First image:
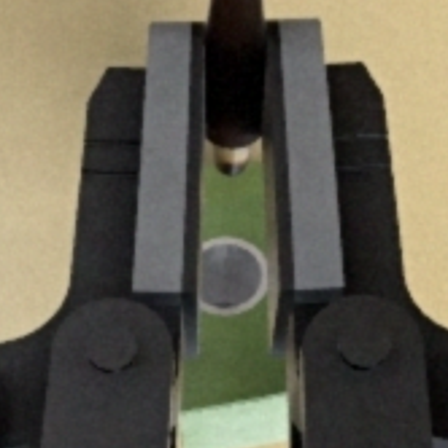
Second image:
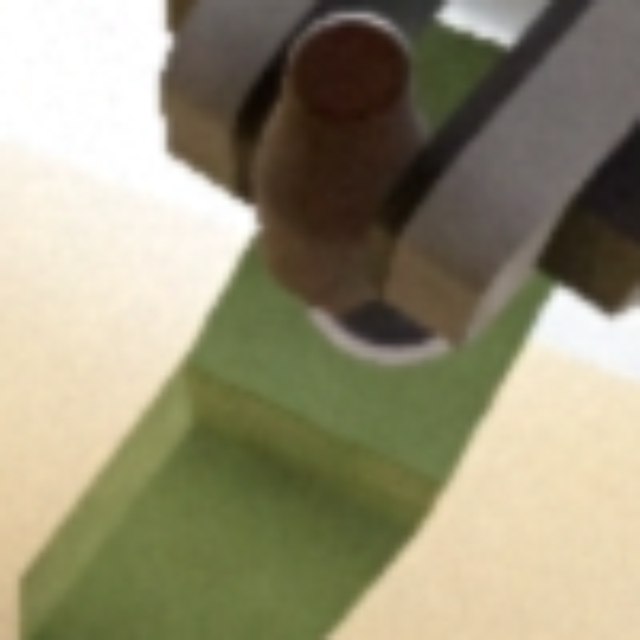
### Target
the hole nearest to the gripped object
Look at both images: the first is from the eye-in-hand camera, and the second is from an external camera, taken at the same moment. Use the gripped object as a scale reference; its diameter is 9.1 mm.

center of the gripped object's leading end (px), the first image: [231, 161]
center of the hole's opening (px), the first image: [225, 275]
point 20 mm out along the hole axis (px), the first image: [227, 221]
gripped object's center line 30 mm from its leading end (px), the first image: [235, 41]
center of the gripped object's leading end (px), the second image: [332, 278]
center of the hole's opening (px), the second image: [394, 279]
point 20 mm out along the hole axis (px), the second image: [411, 210]
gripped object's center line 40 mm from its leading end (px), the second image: [347, 87]
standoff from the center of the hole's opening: 24.1 mm
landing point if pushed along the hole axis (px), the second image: [323, 350]
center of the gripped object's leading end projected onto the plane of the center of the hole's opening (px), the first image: [229, 231]
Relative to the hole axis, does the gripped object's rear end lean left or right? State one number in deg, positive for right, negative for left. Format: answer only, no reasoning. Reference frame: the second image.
-1
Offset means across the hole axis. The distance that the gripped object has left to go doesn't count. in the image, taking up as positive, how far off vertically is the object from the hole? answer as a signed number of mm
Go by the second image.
-5.4 mm
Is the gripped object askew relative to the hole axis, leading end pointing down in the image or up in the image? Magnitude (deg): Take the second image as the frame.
0 degrees
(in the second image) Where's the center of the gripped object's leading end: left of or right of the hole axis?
left
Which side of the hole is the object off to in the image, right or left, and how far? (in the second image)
Left, 5.7 mm
